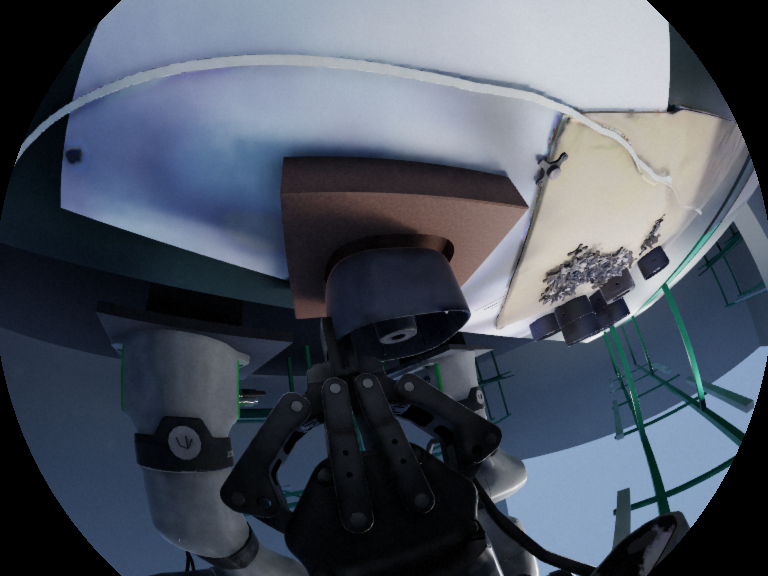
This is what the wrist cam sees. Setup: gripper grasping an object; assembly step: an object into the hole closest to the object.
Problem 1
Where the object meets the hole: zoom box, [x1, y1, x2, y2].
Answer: [290, 170, 530, 410]
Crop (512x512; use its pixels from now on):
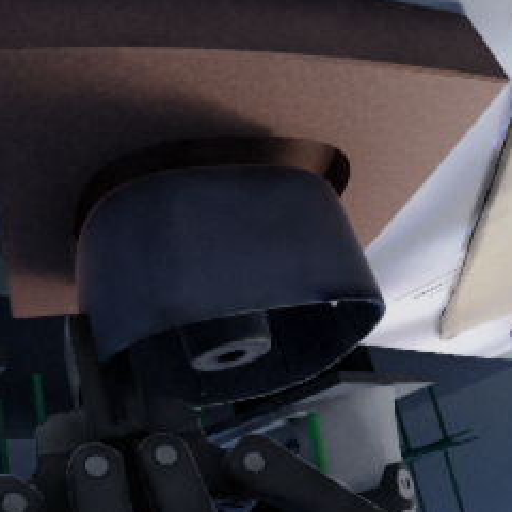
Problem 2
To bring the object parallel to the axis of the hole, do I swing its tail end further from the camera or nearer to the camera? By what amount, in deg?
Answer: 1° further
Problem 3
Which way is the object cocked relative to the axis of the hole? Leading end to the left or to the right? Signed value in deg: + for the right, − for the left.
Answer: -1
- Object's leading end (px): [199, 238]
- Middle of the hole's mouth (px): [208, 224]
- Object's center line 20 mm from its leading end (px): [214, 294]
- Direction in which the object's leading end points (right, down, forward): [-0.22, -0.85, 0.47]
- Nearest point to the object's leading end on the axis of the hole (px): [211, 235]
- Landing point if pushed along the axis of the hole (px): [197, 226]
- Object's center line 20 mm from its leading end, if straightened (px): [213, 295]
